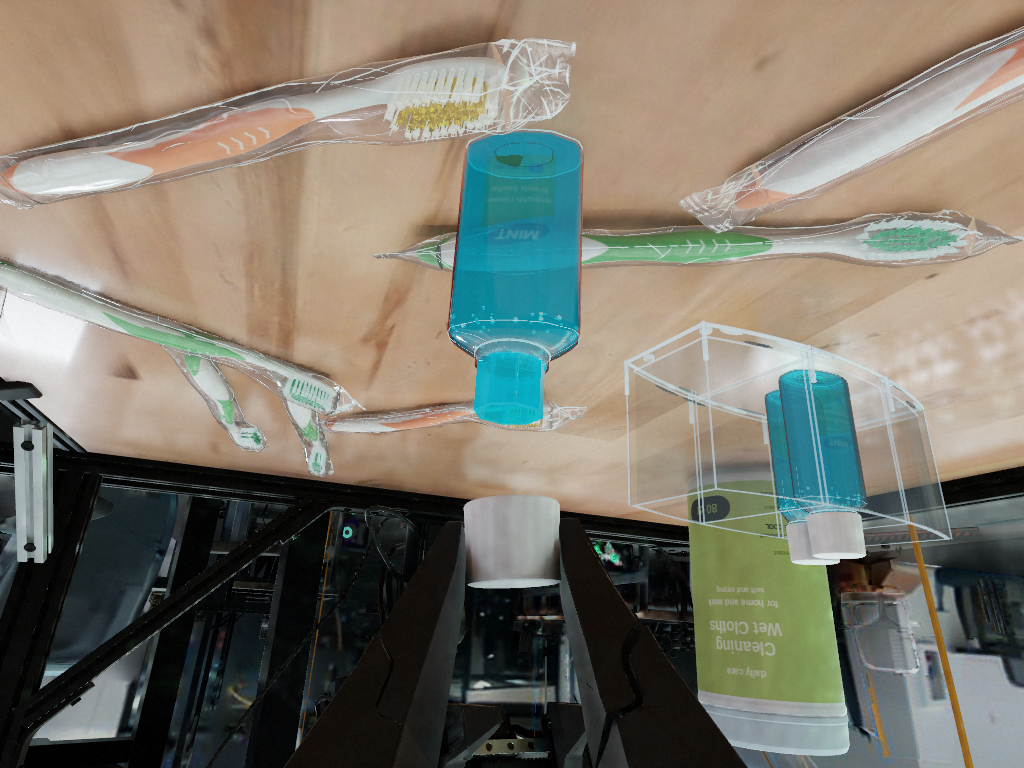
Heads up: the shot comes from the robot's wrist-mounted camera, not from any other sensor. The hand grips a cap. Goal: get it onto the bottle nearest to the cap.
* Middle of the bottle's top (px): [508, 414]
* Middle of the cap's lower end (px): [511, 504]
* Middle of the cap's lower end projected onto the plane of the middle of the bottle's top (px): [516, 415]
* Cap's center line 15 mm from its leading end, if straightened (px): [508, 569]
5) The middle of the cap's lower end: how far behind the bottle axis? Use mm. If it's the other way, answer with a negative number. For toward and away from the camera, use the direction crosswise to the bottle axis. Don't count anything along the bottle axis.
0
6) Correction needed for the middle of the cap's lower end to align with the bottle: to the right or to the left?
Left
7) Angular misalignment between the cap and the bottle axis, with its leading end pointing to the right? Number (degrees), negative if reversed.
-5
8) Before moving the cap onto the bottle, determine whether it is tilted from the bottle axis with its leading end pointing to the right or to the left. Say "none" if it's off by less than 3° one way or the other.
Left
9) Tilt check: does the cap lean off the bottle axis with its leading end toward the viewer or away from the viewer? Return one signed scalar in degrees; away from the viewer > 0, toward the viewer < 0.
1
